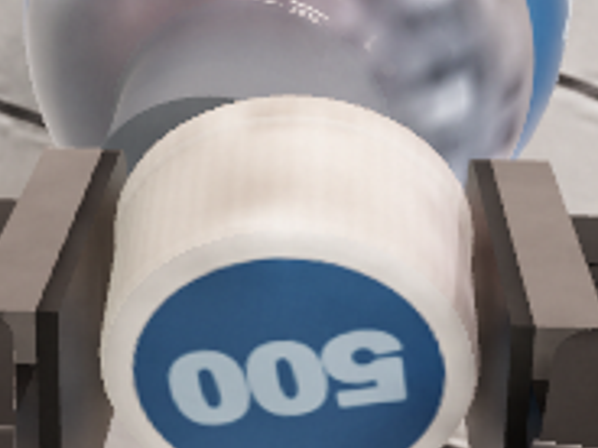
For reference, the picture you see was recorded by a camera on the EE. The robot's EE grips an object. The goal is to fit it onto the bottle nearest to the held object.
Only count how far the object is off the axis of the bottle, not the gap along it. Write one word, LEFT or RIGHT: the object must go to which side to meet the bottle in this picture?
LEFT
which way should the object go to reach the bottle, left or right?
left
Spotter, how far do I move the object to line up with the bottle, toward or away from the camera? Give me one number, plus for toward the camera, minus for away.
-4 mm
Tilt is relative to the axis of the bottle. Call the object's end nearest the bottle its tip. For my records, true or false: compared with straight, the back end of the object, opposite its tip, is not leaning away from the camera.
False
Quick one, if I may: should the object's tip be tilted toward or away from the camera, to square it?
Away
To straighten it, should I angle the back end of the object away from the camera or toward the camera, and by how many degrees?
Toward the camera, 7.7 degrees
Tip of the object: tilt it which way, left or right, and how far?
8.6° to the right
